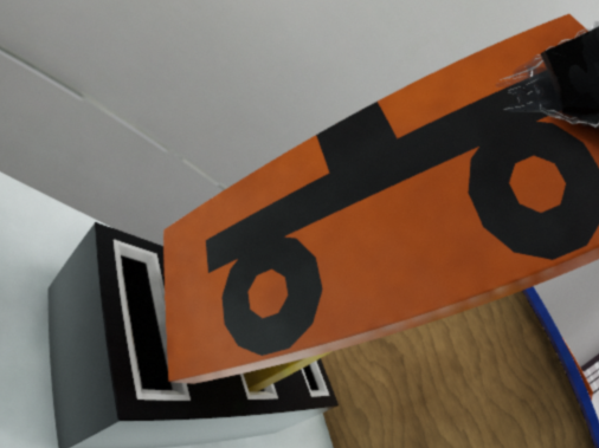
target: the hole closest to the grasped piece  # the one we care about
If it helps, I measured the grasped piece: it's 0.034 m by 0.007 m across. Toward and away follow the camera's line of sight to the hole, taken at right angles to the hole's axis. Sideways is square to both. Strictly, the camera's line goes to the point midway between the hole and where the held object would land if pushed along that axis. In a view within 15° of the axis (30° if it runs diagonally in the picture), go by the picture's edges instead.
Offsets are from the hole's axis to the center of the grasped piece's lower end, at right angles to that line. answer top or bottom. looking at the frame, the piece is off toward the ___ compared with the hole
bottom
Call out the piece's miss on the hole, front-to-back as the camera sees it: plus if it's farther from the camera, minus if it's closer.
-1.4 mm
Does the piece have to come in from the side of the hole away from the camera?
No
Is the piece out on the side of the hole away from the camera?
No
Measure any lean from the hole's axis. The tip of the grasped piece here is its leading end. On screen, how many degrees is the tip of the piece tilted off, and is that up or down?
11°, up
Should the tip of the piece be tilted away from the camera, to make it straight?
No
